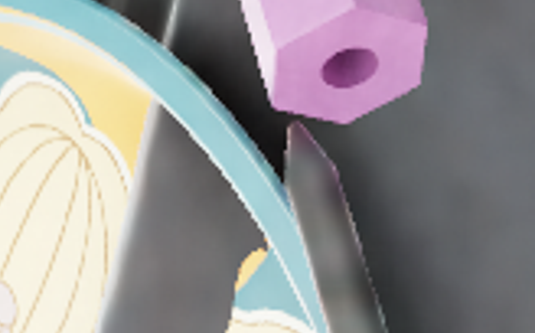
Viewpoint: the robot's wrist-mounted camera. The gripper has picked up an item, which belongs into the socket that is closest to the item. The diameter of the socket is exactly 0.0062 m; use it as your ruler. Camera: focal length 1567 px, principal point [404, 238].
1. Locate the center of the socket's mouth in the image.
[349, 68]
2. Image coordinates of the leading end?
[295, 126]
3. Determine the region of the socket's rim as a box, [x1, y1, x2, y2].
[321, 47, 378, 88]
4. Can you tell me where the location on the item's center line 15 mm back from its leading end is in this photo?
[328, 236]
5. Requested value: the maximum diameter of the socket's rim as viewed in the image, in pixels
60
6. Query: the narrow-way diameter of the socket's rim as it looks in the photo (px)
38
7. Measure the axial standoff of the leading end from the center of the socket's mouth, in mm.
3.3
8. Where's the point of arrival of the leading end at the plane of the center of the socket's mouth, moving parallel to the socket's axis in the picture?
[287, 102]
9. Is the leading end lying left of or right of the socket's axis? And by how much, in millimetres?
7.2 mm left
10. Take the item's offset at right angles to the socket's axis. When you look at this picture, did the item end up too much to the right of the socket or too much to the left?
left
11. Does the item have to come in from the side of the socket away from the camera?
Yes
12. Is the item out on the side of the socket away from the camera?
Yes
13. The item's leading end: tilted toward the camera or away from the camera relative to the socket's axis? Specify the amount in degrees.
4° away
